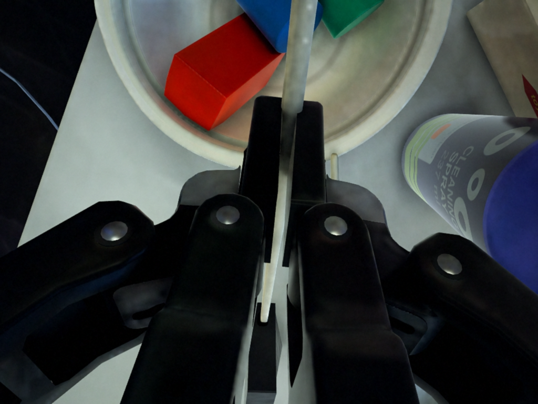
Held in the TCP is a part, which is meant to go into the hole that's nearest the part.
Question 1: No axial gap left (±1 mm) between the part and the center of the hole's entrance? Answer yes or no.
no
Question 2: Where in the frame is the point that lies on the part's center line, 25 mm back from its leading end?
(267, 292)
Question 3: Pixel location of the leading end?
(264, 316)
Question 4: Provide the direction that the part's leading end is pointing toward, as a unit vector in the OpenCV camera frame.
[-0.06, 0.63, 0.78]
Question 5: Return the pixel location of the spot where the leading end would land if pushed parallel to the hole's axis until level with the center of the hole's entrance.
(263, 320)
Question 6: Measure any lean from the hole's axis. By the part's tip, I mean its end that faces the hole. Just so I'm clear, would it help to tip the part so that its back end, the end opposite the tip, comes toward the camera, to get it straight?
No
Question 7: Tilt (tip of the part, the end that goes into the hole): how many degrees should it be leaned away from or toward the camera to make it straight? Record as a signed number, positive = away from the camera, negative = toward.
-4°
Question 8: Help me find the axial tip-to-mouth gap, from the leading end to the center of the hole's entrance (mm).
3 mm
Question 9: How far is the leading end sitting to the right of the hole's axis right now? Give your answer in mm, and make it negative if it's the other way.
0
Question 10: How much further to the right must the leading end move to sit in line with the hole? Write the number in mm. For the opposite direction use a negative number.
0
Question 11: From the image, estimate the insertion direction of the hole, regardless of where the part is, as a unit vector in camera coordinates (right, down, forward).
[-0.08, 0.68, 0.73]
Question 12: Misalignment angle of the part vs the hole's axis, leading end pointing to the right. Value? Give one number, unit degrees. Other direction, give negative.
1
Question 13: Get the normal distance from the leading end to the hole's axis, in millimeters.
1 mm
